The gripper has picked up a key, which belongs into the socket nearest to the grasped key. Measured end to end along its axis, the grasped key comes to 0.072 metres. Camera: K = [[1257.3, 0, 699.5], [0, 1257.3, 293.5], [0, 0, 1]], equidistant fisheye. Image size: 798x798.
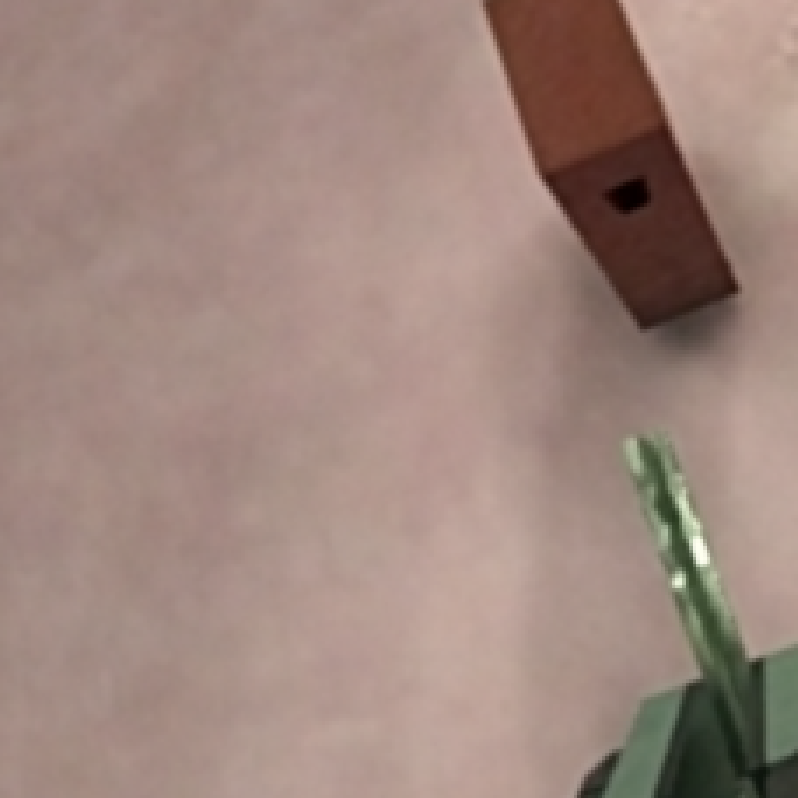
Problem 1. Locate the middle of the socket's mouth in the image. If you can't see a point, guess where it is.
(630, 196)

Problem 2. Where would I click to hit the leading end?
(645, 434)

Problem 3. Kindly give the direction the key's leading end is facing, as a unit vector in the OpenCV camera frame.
[-0.33, -0.87, 0.35]

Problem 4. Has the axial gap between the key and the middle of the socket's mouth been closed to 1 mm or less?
No

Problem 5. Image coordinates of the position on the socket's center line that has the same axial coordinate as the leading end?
(713, 419)

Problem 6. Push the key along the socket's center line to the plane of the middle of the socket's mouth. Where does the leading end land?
(567, 206)

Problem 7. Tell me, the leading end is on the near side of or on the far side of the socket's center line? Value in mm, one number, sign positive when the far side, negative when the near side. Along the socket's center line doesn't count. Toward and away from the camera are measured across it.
-3

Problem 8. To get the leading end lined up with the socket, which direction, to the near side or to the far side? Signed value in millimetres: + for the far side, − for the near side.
3

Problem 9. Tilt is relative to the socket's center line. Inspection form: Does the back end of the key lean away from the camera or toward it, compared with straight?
The back end leans 4.9° away from the camera.

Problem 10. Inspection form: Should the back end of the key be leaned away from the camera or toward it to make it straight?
The back end should be leaned 4.9° toward the camera.
